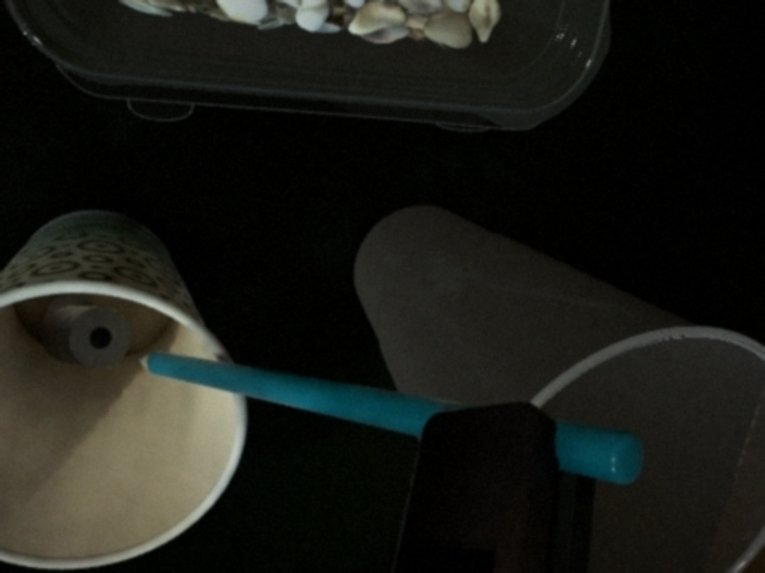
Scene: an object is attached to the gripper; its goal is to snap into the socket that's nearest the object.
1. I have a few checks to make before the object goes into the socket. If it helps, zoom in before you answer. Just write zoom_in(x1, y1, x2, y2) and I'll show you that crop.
zoom_in(40, 260, 190, 410)
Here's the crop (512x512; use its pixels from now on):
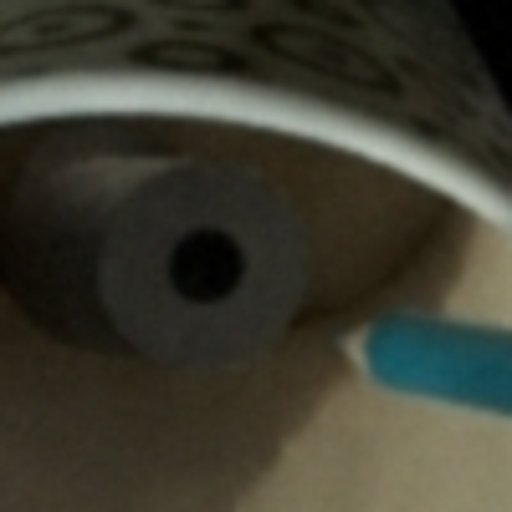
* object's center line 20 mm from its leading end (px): (429, 355)
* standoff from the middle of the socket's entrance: 32.8 mm

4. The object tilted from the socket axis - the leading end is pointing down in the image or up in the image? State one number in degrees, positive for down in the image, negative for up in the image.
-0.8
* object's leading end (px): (341, 338)

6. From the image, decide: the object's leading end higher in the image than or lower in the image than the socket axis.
lower
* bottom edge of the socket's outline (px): (199, 303)
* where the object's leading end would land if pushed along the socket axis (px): (216, 318)

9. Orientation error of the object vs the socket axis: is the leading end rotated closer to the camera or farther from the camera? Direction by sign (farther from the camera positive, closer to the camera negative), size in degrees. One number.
+0.6
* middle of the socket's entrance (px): (206, 266)

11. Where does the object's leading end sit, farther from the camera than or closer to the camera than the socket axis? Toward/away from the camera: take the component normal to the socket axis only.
farther
